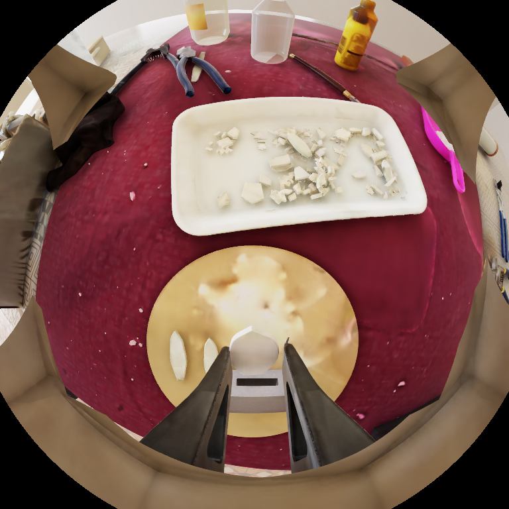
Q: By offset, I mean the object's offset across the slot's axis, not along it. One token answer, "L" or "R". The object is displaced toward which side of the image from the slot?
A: L
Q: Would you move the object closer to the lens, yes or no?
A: No
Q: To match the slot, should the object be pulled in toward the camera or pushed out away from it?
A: Pushed out
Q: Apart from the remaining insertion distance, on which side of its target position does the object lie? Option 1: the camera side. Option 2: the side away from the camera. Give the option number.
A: 1
